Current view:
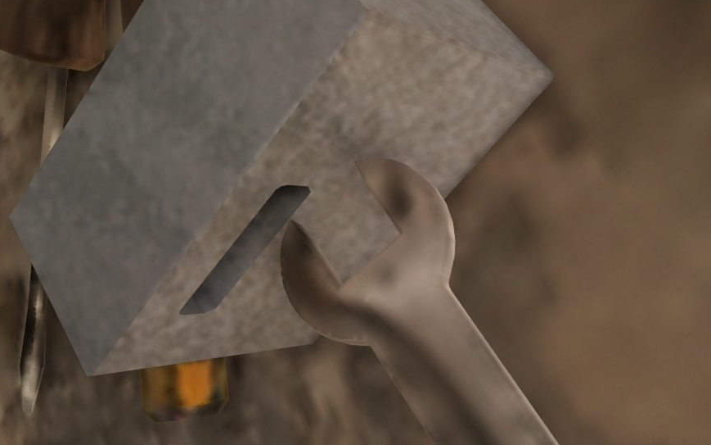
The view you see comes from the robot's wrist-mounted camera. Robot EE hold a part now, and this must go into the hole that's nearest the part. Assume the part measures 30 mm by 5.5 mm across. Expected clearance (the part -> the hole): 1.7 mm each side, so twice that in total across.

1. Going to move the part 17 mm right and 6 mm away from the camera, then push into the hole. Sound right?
No. That move goes the wrong way. Tilt the part's rear end 4° away from the camera, pivoting on its leading end. Roll it 16° counterclockwise, as seen from its rear end. Shift the part 17 mm left and 6 mm away from the camera. Then guide it straight in.
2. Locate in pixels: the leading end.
[327, 194]
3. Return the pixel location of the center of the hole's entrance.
[244, 252]
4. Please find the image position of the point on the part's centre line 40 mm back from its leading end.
[463, 387]
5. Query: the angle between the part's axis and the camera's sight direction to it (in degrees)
58°
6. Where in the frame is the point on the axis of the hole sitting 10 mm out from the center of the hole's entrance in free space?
[272, 297]
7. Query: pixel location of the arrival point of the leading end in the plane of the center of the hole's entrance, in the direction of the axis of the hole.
[318, 181]
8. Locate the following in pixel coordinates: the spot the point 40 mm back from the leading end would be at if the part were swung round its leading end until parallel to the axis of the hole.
[469, 389]
